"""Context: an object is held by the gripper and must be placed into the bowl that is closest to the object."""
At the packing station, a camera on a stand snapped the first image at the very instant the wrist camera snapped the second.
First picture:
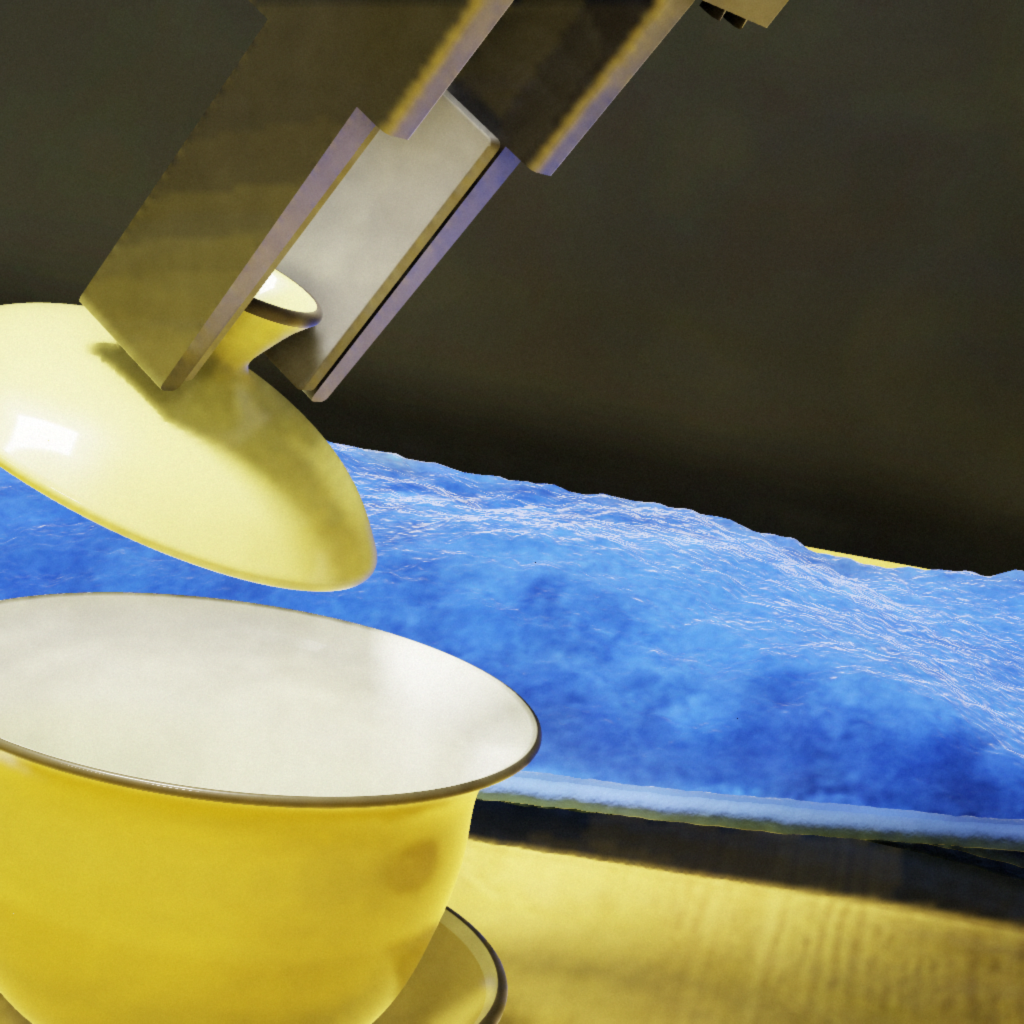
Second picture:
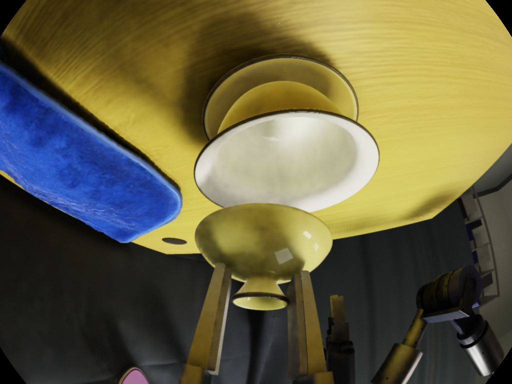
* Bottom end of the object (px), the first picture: (143, 459)
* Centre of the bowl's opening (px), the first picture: (226, 686)
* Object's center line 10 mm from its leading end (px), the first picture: (172, 400)
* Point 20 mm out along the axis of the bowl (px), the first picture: (244, 550)
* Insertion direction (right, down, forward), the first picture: [-0.15, 0.96, 0.22]
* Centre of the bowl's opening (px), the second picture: (288, 182)
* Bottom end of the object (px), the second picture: (263, 248)
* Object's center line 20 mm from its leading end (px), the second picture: (261, 281)
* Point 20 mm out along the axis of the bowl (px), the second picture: (293, 221)
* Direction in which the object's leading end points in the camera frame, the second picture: [0.06, -0.70, 0.71]
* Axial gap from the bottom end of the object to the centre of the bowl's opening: 25.7 mm
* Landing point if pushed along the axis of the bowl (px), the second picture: (261, 205)
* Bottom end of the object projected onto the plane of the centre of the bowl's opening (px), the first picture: (123, 625)

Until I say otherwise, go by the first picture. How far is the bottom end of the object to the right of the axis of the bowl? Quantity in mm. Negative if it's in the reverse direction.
-15.8

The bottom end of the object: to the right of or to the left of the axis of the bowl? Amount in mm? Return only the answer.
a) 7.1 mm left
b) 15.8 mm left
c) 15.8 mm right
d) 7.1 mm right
b

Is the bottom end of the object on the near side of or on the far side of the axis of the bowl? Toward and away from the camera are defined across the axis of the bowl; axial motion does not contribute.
Far side

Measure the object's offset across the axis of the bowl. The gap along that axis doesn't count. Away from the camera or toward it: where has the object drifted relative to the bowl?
Away from it

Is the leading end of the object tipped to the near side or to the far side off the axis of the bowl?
Far side

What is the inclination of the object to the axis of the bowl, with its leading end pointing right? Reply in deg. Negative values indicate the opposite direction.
-18

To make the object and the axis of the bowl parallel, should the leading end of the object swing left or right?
Right

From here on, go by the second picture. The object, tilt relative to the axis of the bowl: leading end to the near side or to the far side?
Far side
